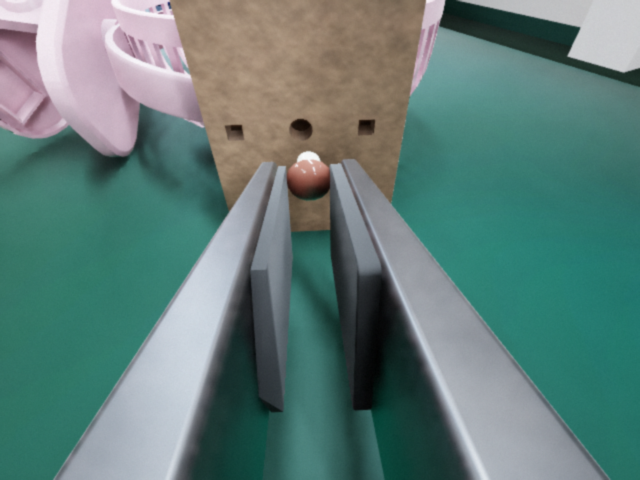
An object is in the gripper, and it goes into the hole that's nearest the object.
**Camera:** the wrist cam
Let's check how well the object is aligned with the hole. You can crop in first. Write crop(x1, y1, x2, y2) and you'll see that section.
crop(240, 80, 360, 200)
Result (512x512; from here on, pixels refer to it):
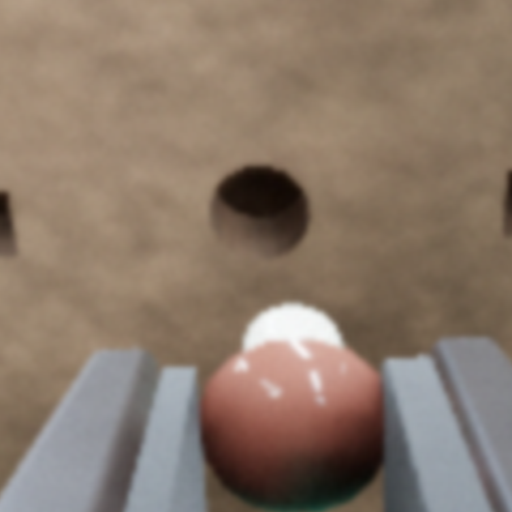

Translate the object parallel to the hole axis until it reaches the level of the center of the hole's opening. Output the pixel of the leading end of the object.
[286, 214]

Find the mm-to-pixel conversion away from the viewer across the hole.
12.2

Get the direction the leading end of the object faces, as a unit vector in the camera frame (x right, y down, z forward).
[-0.05, -0.70, 0.71]

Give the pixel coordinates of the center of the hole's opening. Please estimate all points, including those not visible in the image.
[259, 214]

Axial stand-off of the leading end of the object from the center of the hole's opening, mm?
20 mm

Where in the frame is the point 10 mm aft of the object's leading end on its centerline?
[296, 434]

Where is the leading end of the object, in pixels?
[292, 350]

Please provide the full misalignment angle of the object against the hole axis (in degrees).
1 degree
